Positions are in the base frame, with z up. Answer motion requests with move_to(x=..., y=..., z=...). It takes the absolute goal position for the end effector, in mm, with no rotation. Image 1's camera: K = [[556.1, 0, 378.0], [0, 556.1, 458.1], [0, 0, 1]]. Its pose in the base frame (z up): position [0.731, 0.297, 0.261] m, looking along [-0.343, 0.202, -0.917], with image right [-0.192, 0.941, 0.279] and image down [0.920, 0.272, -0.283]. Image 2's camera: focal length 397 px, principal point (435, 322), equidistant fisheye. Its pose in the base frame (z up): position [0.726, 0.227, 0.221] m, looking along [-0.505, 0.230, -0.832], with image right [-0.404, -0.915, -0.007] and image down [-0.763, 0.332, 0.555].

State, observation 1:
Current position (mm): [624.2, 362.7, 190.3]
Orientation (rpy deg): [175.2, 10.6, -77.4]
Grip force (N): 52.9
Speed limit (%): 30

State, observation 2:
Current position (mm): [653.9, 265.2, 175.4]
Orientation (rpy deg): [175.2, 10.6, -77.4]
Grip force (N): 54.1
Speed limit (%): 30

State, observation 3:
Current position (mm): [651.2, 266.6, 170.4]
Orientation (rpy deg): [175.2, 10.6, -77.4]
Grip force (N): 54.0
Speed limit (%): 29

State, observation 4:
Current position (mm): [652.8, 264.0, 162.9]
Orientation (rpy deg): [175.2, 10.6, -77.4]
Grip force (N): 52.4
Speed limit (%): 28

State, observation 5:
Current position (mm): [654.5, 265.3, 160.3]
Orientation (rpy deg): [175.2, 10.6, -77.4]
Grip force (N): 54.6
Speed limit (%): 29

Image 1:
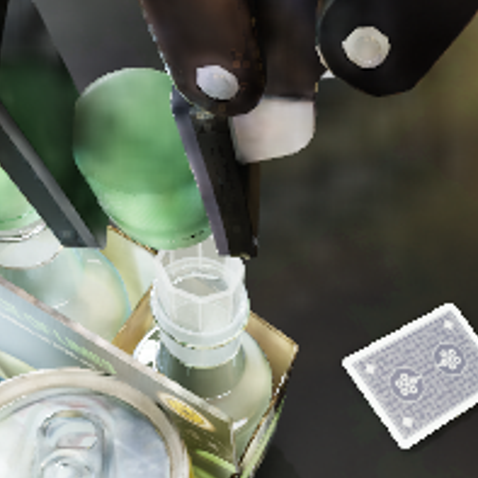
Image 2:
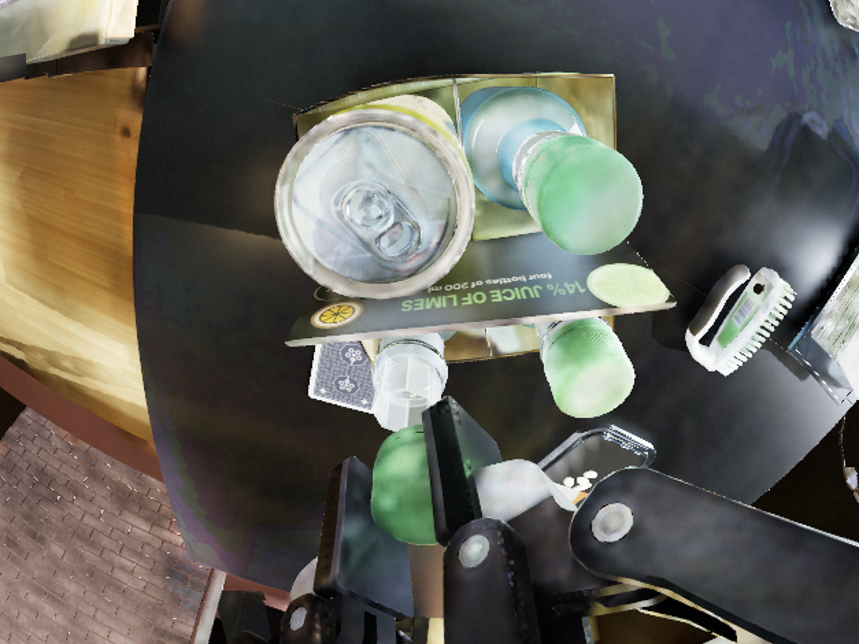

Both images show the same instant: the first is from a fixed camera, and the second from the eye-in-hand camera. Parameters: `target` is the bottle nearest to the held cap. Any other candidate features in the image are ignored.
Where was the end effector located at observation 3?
[651.2, 266.6, 170.4]

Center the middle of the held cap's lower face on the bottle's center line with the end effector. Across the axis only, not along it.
move_to(x=655.5, y=271.6, z=160.3)

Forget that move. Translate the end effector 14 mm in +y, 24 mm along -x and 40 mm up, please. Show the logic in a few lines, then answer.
Now at [654.5, 265.3, 160.3]
Move by [-24.0, 14.0, 40.0]
x: 654.5 - 24.0 = 630.5
y: 265.3 + 14.0 = 279.3
z: 160.3 + 40.0 = 200.3
Final answer: move_to(x=630.5, y=279.3, z=200.3)
